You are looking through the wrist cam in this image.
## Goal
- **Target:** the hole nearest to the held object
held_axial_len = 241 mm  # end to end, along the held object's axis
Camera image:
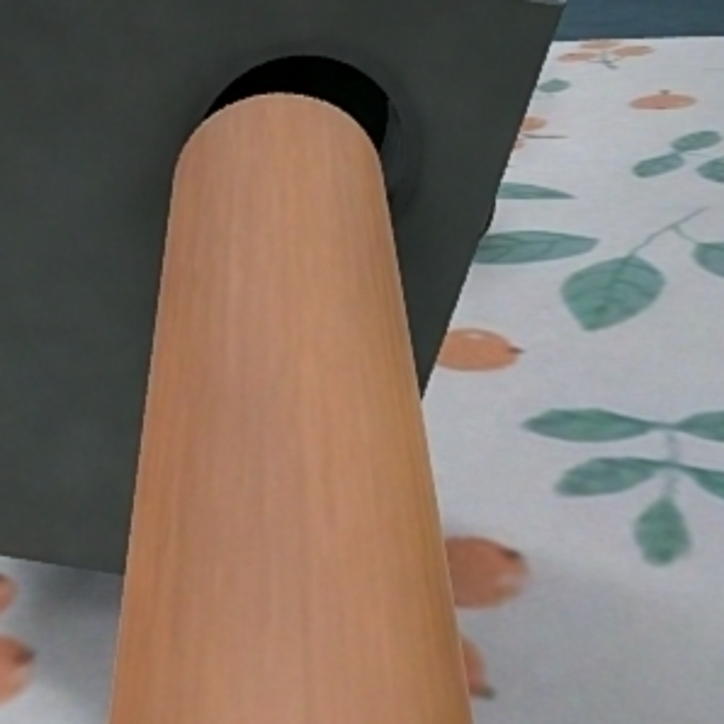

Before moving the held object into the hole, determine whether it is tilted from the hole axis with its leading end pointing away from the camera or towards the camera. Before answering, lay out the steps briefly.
Leading end at (276,186)
50 mm back along its center line: (281,492)
If it were straight, that would be at (280,382)
The difference has a component of 119.6 px away from the camera
At about 9.41 px/mm, that's 119.6 / 9.41 = 12.7 mm
Its back end leans asin(12.7 / 50) = 15° that way, so its leading end points towards the camera
=> towards
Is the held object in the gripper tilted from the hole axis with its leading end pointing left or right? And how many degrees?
right, 1°
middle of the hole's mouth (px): (297,165)
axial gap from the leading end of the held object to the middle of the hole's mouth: 8.2 mm
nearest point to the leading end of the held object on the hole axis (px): (299,185)
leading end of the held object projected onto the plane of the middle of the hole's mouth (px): (275,166)
